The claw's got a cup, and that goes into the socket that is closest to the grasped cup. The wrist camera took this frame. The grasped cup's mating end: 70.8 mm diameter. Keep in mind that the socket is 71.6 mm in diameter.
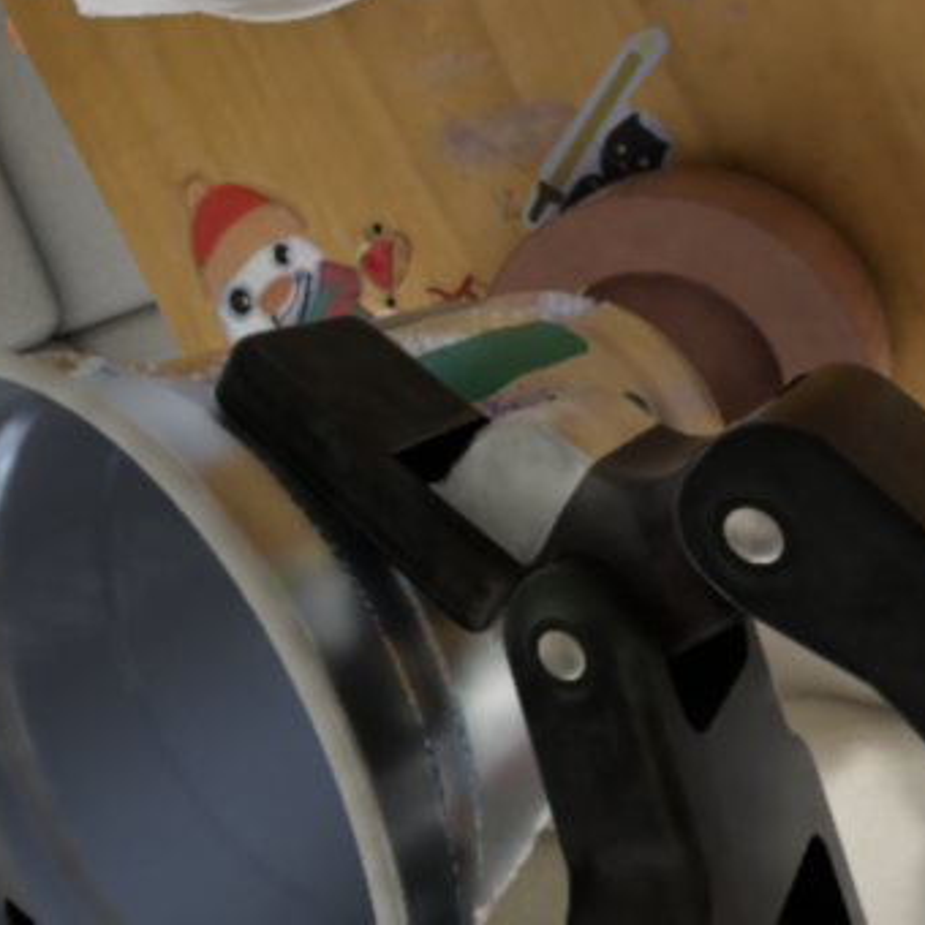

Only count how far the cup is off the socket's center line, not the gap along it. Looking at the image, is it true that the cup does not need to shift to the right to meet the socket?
Yes
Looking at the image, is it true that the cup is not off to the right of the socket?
No
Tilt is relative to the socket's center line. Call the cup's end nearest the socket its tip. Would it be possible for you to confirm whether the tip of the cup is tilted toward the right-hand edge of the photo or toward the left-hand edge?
It is tilted toward the right-hand edge.
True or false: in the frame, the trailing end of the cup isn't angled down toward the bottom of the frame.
True
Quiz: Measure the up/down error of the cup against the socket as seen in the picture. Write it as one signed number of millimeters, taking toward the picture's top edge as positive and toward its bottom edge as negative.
+22 mm
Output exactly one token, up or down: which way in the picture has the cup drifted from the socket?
up
